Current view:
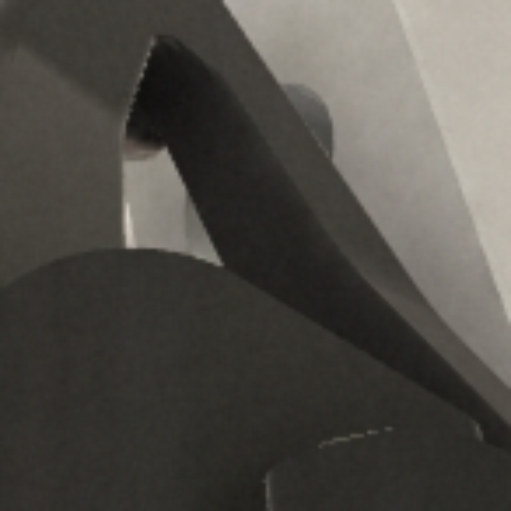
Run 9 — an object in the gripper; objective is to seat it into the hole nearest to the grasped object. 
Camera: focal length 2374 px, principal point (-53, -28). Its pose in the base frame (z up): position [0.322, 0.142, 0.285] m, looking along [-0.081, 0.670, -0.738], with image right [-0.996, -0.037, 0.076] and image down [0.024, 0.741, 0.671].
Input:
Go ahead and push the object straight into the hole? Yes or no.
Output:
No. Tilt the object's rear end 6° up in the image and 9° away from the camera, pivoting on its leading end. Shift the object 0.15 cm away from the camera. Then push it straight in.
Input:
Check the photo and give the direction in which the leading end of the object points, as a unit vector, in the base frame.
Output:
[-0.77, 0.61, -0.19]
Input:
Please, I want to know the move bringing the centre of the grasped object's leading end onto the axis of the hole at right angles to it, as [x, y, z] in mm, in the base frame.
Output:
[0.4, 0.5, -1.5]
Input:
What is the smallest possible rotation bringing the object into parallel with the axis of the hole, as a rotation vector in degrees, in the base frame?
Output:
[7, 9, 1]
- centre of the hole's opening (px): (256, 177)
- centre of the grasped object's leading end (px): (151, 124)
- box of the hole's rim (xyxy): [183, 82, 333, 276]
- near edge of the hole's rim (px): (314, 210)
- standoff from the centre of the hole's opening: 1.20 cm
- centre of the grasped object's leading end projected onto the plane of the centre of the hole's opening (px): (265, 187)
